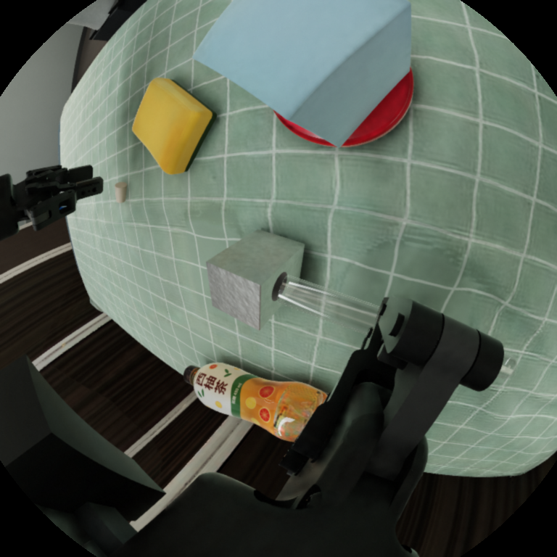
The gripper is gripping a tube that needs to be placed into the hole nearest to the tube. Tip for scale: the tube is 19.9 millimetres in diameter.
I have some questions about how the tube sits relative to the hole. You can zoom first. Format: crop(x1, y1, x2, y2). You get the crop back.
crop(240, 210, 410, 380)
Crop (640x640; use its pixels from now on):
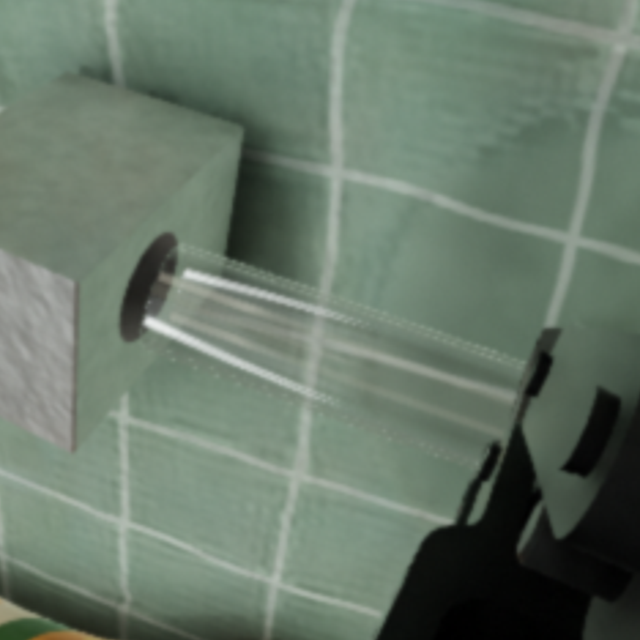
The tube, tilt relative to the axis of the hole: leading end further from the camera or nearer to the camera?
Nearer
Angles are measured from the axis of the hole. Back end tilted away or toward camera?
away
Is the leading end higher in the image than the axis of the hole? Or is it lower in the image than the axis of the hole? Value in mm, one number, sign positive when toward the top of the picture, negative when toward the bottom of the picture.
0
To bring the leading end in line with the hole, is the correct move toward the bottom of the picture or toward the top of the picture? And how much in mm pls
0 mm
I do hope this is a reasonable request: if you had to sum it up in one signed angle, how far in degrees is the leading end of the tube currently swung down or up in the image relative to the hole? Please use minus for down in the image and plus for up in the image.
-2°
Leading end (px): (163, 295)
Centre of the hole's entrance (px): (149, 288)
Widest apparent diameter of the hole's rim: 118 px
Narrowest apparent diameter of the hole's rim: 41 px
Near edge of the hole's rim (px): (129, 279)
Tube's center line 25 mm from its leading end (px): (295, 343)
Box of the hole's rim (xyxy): [119, 232, 177, 342]
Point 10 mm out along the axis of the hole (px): (200, 308)
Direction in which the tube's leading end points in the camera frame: [-0.91, -0.32, 0.27]
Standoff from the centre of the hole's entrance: 2 mm
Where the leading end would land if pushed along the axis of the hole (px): (153, 291)
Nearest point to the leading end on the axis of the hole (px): (159, 292)
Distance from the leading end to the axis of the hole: 3 mm
